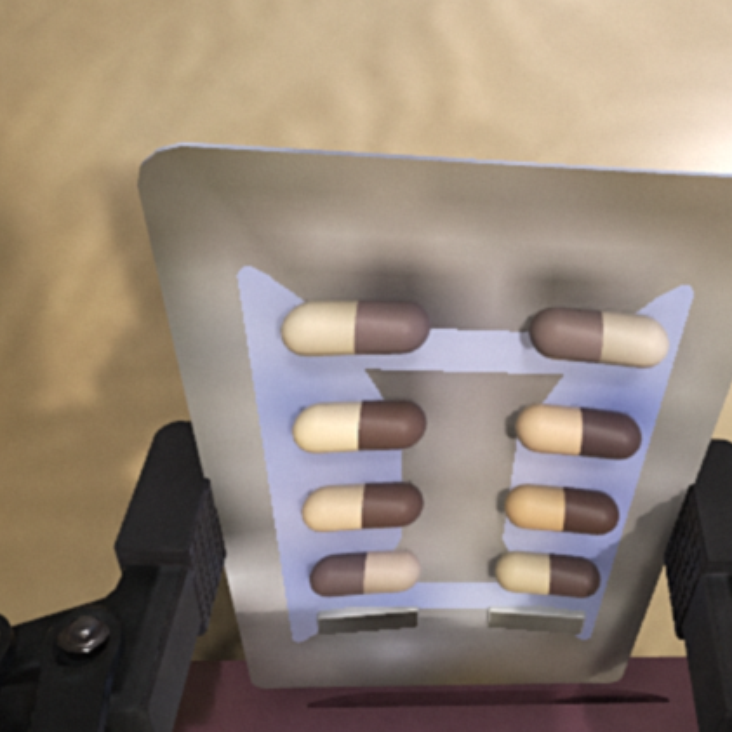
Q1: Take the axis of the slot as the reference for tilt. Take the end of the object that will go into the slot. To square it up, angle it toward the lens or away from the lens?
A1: Toward the lens

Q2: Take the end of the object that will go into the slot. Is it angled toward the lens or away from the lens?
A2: Away from the lens

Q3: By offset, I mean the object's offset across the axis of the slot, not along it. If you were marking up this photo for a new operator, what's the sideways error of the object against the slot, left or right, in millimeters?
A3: Left, 8.6 mm
